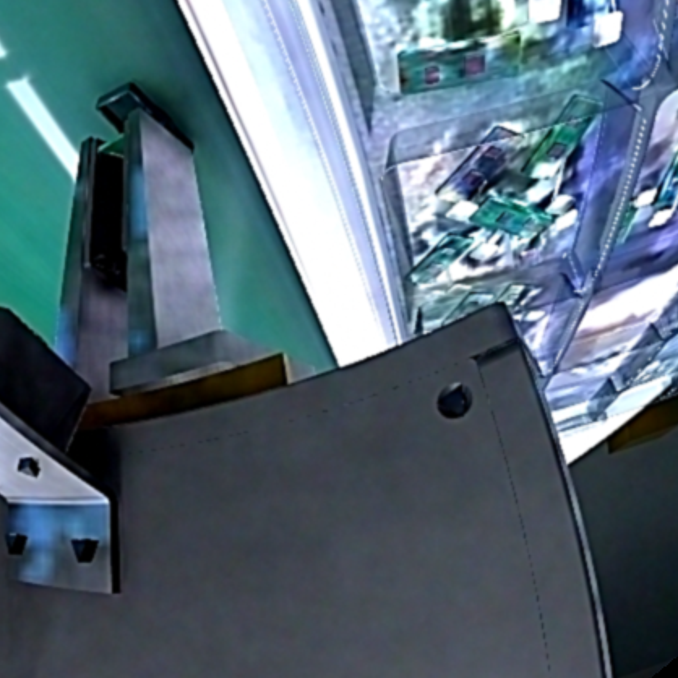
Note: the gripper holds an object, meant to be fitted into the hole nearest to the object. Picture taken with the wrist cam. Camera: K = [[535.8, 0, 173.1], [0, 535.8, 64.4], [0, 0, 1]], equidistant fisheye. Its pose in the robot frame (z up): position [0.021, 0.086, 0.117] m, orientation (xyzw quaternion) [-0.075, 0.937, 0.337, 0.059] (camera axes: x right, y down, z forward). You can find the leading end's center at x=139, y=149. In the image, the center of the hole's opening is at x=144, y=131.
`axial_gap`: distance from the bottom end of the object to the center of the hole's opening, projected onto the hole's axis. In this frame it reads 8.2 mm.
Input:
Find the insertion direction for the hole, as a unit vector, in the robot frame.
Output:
[0.00, 0.00, -1.00]

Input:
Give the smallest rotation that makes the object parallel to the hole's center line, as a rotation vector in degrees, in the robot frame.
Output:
[15, 27, 0]

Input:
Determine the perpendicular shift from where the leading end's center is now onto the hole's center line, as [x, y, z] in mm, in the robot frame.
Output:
[0.0, 0.3, 0.0]

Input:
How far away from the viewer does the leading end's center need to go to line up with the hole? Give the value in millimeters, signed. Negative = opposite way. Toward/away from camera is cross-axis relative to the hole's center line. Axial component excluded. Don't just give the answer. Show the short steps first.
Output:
Leading end at x=139, y=149, hole at x=144, y=131
Gap along the axis ≈ 8.2 mm
Pushed straight in, it lands at x=145, y=131
Its miss has a component of 0.6 px toward the viewer
Scale that way ≈ 2.11 px/mm
Offset = 0.6 / 2.11 = 0.3 mm
Answer: 0.3

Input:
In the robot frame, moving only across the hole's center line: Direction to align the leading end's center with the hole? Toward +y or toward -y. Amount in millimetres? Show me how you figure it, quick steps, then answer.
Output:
Move to the right ≈ 0.0 mm, along [-0.99, 0.12, 0.00]
Move away from the viewer ≈ 0.3 mm, along [0.12, 0.99, 0.00]
y: 0.0 × 0.12 + 0.3 × 0.99 = 0.3 mm
Answer: 0.3 mm +y

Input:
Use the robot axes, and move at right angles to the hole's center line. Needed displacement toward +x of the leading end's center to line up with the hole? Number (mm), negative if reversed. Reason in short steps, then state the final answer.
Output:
Move to the right ≈ 0.0 mm, along [-0.99, 0.12, 0.00]
Move away from the viewer ≈ 0.3 mm, along [0.12, 0.99, 0.00]
x: 0.0 × -0.99 + 0.3 × 0.12 = 0.0 mm
Answer: 0.0

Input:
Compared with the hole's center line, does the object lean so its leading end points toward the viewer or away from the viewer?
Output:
Toward

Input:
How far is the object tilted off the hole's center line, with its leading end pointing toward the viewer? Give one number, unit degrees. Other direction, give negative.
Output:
13
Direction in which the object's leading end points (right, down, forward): [-0.28, -0.81, 0.52]
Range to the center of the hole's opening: 17.1 cm
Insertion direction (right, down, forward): [0.16, -0.62, 0.77]
